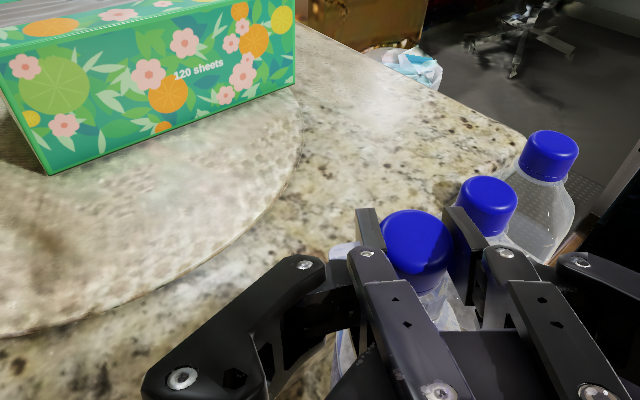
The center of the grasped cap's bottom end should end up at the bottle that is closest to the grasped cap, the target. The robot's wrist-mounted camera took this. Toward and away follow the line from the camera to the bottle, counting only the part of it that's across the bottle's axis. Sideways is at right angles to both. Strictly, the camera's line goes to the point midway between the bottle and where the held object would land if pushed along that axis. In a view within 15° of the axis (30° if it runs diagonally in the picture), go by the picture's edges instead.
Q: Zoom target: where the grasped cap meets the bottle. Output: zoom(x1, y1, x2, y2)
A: zoom(320, 200, 480, 360)
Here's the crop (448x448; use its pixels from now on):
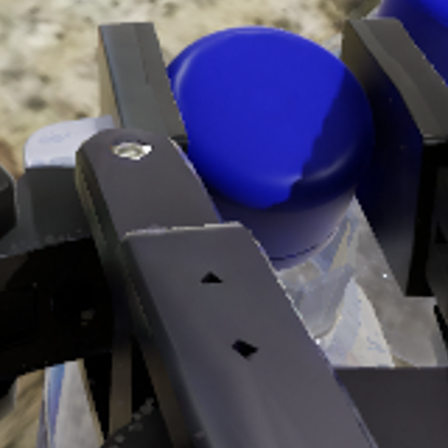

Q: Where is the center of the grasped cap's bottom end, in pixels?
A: [242, 181]

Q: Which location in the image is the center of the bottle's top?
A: [283, 224]

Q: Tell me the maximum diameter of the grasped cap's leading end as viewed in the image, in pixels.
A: 207

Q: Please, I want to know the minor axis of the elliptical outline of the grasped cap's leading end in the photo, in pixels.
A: 169

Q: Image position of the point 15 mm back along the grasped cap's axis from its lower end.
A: [260, 124]

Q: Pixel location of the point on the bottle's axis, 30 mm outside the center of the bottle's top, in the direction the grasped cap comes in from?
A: [330, 94]

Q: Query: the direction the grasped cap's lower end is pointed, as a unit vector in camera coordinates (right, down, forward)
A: [0.00, 0.64, 0.77]

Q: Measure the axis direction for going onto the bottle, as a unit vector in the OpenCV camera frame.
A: [-0.04, 0.72, 0.69]

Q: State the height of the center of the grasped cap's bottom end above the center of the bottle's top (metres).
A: 0.0116

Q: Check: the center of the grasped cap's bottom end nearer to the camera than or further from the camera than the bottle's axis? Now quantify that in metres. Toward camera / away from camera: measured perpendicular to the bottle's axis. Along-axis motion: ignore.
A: 0.0044 m nearer

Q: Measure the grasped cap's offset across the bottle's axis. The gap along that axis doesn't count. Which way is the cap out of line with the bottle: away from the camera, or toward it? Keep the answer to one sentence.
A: It is out of line toward the camera.

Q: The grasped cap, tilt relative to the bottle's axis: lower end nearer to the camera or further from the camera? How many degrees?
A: 7 deg further

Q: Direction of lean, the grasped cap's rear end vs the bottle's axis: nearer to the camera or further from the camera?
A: Nearer
